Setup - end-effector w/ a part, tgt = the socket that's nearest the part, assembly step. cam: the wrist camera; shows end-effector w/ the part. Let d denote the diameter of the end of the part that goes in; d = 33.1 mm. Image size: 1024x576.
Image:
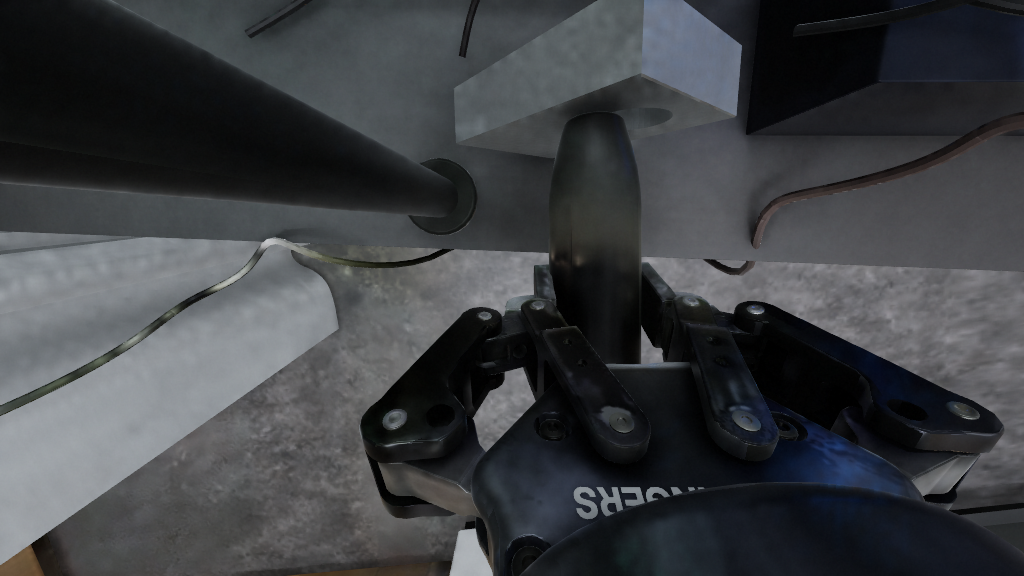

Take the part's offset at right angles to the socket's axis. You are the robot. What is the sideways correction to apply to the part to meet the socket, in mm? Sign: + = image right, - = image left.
+16.0 mm

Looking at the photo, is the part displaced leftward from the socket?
Yes

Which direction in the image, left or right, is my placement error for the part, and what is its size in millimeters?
Left, 16.0 mm

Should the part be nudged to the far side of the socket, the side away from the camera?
Yes

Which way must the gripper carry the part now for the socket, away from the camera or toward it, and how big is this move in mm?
Away from the camera, 14.9 mm.

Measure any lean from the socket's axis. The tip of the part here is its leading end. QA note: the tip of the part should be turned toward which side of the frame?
Right

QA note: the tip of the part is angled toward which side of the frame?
Left

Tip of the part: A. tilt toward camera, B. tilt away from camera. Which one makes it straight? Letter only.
A
